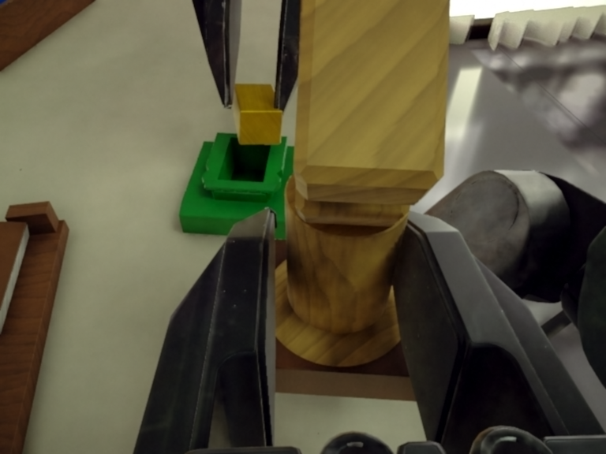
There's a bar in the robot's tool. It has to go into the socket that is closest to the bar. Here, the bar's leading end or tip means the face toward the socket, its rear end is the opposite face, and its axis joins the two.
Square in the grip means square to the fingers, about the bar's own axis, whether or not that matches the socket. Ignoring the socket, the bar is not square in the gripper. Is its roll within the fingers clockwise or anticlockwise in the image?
Anticlockwise
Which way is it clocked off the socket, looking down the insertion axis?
Counterclockwise
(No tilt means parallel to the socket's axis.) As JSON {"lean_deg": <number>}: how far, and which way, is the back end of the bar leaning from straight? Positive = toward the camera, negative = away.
{"lean_deg": -7}
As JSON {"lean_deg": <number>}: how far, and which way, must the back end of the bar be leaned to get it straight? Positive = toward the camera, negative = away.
{"lean_deg": 7}
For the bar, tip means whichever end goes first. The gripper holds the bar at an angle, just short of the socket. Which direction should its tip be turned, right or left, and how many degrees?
Right, 5 degrees
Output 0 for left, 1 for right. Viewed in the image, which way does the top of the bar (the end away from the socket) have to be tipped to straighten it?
0
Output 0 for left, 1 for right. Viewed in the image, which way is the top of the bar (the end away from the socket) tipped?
1
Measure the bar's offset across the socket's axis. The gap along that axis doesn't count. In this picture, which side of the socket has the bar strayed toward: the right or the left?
It has strayed toward the right.
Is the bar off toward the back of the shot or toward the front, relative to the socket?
Toward the back
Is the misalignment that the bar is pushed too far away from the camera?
Yes
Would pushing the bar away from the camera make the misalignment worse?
Yes
